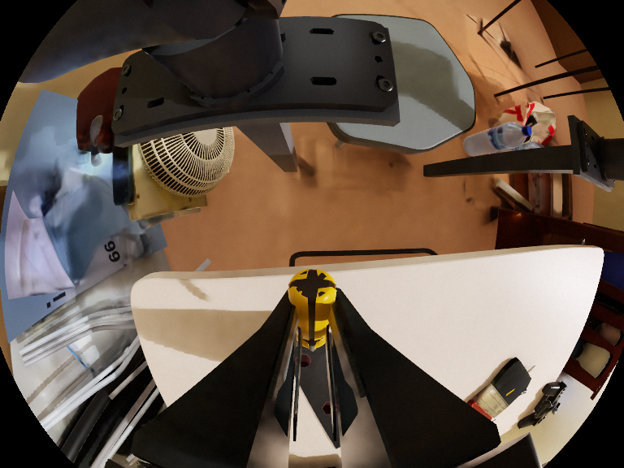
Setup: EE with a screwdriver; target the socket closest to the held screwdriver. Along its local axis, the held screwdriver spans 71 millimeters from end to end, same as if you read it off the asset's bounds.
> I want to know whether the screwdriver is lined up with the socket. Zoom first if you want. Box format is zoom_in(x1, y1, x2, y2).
zoom_in(260, 320, 360, 420)
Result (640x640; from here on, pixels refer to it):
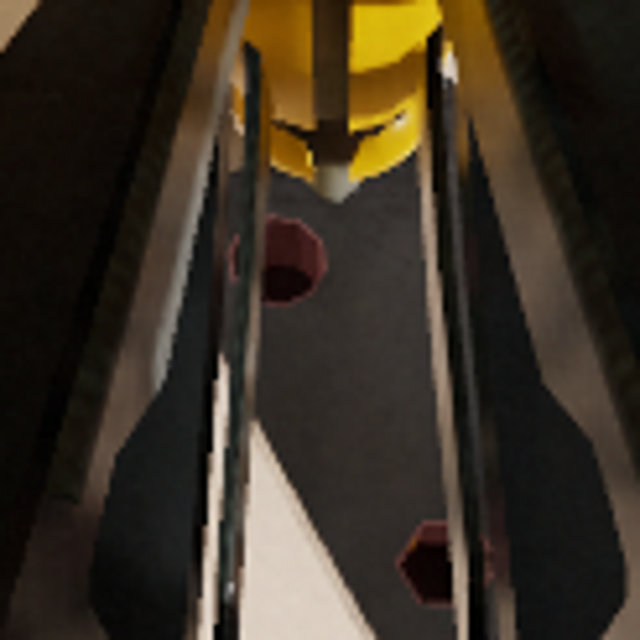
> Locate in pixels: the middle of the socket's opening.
[276, 260]
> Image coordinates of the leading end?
[333, 185]
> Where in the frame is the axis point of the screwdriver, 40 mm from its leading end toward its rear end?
[331, 13]
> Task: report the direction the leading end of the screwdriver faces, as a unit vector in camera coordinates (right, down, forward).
[0.00, 0.73, 0.68]
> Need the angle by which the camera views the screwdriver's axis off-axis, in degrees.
18°
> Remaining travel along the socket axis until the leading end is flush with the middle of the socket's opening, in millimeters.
7 mm
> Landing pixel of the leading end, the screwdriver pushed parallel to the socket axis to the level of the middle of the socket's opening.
[333, 210]
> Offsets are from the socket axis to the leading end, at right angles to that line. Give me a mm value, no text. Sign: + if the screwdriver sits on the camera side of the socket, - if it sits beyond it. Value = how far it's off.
-5
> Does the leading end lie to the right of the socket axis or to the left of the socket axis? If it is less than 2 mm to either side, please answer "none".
Right
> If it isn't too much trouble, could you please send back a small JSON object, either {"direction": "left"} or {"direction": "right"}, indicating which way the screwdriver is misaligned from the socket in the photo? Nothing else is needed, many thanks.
{"direction": "right"}
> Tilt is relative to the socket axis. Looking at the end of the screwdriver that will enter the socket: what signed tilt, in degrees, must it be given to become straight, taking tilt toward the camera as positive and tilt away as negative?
2°
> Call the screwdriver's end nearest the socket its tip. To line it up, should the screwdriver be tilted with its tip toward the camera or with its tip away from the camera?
Tilt it 2° with its tip toward the camera.
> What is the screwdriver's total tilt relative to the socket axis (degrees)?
2°
